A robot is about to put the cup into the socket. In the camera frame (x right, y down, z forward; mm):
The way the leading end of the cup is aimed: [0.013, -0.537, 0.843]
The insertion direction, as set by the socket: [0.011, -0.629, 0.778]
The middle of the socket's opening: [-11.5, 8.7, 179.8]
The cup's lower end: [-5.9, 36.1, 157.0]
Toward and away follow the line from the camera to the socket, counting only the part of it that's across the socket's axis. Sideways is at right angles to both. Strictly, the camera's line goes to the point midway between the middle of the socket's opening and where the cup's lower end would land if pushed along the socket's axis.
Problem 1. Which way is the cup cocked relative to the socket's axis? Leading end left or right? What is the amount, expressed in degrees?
1 deg right

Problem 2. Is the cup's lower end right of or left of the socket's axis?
right

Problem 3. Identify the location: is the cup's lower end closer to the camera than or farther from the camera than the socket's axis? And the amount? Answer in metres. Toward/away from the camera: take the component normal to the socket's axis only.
0.0065 m farther

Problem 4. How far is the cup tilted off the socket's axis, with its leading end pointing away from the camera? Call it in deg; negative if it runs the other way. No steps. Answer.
+6
